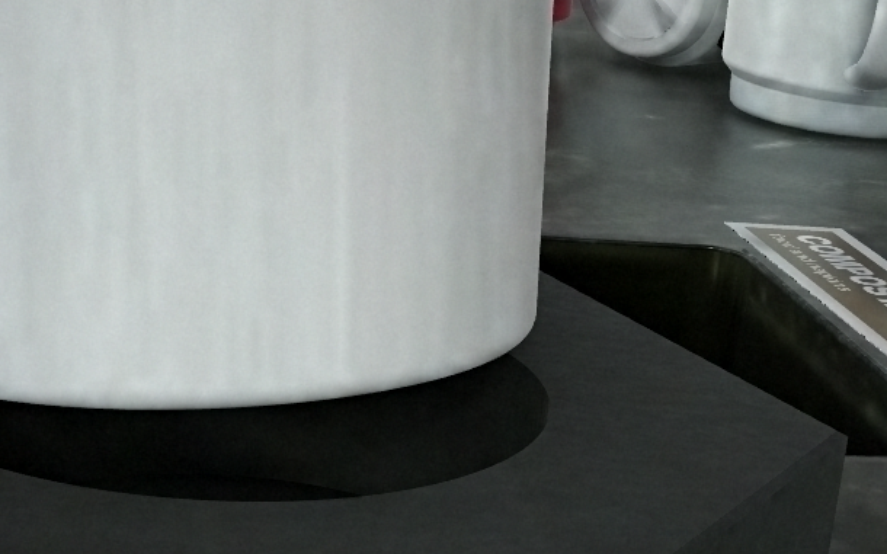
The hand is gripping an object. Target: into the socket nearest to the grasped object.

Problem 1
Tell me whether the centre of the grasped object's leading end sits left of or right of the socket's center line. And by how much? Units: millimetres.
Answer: left, 0.2 mm

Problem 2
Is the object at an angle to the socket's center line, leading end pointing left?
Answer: no

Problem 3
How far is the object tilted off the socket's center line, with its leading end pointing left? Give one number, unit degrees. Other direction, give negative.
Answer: -6

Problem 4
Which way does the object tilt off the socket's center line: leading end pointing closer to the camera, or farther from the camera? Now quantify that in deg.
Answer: closer, 5°

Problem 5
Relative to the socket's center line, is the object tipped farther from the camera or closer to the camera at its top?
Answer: farther

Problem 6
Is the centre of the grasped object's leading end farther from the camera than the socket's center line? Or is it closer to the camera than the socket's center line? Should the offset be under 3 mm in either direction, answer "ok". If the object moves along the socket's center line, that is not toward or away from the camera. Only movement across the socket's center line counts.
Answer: ok
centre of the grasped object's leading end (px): (221, 335)
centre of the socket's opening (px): (222, 374)
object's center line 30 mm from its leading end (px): (205, 52)
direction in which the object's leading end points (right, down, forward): [-0.02, 0.96, 0.27]
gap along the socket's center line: 4.6 mm
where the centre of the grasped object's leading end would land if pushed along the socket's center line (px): (219, 375)
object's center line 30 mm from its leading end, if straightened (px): (236, 57)
